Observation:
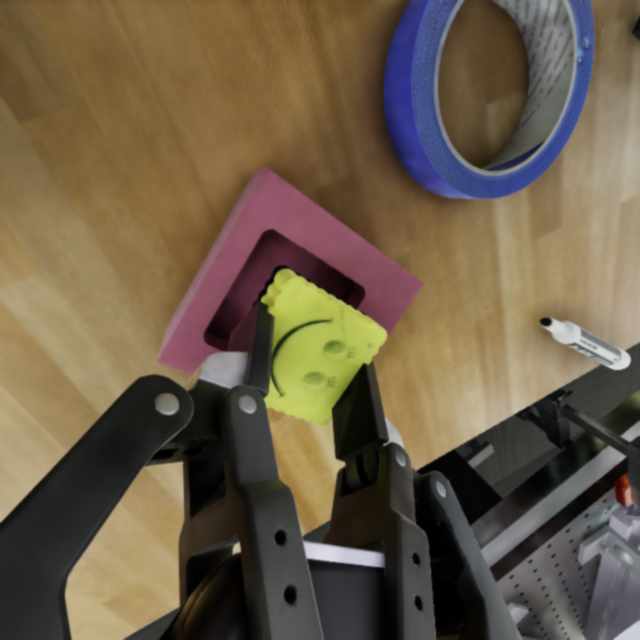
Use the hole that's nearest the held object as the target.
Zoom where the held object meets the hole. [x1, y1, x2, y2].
[130, 100, 480, 450]
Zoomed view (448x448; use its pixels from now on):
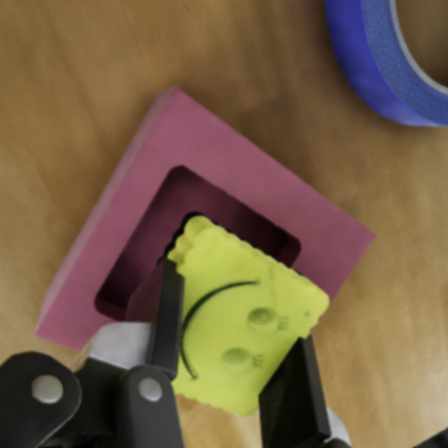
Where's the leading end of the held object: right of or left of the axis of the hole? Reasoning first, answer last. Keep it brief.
Leading end at [213, 304], hole at [203, 274]
Gap along the axis ≈ 4.5 mm
Pushed straight in, it lands at [210, 299]
Its miss has a component of 5.7 px right
Scale that way ≈ 2.78 px/mm
Offset = 5.7 / 2.78 = 2.1 mm
So: Right
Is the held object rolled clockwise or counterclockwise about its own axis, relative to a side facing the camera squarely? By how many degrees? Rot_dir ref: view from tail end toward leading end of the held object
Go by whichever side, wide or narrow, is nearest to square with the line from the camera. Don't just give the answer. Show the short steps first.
Across its leading end, its midline runs from [175, 363] to [252, 243]
Square to the camera, that would run from [150, 343] to [274, 266]
So it's rolled about 29° counterclockwise
So: 29° counterclockwise
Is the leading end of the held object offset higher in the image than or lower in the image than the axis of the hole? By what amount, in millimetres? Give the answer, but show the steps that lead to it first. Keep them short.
Leading end at [213, 304], hole at [203, 274]
Gap along the axis ≈ 4.5 mm
Pushed straight in, it lands at [210, 299]
Its miss has a component of 25.9 px down in the image
Scale that way ≈ 2.62 px/mm
Offset = 25.9 / 2.62 = 9.9 mm
So: 9.9 mm lower
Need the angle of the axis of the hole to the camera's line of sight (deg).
24
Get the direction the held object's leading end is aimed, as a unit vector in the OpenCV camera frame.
[-0.32, -0.36, 0.88]
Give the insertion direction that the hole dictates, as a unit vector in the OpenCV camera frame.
[-0.31, -0.35, 0.88]
